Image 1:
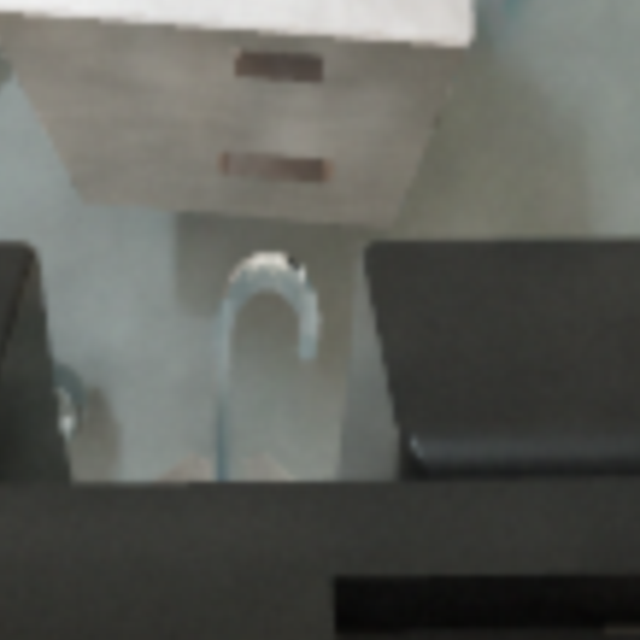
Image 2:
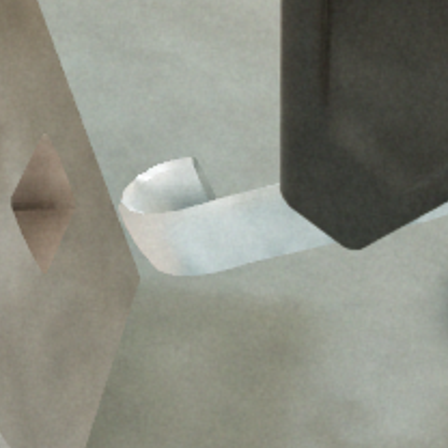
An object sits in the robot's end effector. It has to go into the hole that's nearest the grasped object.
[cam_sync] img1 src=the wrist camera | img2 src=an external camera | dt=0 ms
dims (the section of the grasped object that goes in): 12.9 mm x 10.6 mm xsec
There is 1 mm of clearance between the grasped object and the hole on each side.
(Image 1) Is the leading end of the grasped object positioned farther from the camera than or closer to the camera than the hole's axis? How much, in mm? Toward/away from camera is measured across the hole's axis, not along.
farther, 4.6 mm

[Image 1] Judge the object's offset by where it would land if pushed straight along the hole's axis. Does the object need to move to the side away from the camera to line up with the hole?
No

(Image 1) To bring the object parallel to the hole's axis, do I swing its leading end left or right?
right

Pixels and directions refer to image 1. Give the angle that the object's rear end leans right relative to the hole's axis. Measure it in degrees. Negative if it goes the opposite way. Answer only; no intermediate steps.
+5

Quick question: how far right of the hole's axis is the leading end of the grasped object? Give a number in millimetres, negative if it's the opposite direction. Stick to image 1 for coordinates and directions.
0.0

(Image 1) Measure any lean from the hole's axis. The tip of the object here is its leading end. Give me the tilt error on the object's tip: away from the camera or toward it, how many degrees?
Away from the camera, 10°
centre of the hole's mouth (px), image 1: (275, 167)
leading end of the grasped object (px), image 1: (268, 263)
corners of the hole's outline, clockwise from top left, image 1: (214, 150), (336, 160), (331, 183), (217, 174)
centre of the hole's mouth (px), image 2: (45, 203)
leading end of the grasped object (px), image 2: (133, 228)
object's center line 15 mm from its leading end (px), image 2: (242, 202)
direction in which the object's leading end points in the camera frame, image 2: [-0.95, 0.19, 0.25]
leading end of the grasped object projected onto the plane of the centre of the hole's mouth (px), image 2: (57, 230)
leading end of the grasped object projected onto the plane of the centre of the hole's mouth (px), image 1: (274, 176)

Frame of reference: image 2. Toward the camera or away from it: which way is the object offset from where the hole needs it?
Away
